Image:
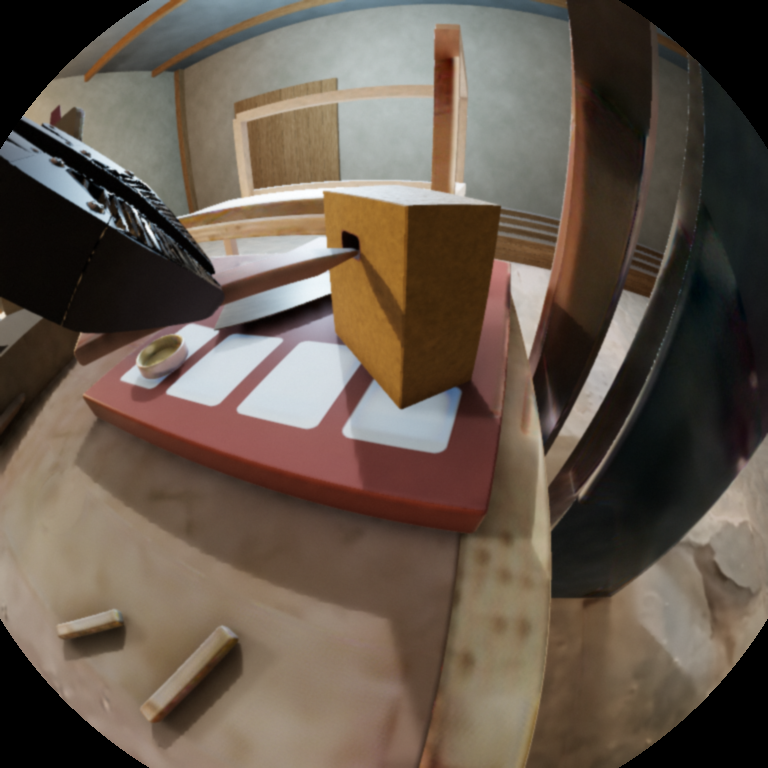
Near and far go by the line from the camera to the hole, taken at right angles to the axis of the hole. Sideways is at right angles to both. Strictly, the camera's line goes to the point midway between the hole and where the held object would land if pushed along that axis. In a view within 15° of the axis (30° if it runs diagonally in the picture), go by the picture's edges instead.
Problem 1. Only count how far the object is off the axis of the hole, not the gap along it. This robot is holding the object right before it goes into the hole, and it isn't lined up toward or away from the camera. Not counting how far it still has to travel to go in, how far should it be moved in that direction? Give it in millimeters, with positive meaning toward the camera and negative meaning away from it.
-8.2 mm

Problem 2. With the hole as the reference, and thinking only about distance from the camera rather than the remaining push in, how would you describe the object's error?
Closer to the camera than the target

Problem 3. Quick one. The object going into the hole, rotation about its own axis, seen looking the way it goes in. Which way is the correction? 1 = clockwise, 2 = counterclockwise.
2

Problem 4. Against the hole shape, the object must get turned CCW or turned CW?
CCW

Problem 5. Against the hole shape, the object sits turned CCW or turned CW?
CW

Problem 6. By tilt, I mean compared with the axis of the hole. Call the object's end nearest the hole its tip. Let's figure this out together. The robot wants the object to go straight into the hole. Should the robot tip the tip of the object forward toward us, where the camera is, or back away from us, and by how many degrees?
Forward toward us, 4.8 degrees.

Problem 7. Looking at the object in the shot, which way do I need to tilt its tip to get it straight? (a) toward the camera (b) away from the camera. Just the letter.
a

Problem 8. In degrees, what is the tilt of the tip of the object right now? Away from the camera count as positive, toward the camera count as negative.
+4.8°

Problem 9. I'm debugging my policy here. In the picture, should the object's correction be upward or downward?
Upward

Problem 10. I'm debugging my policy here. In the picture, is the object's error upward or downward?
Downward
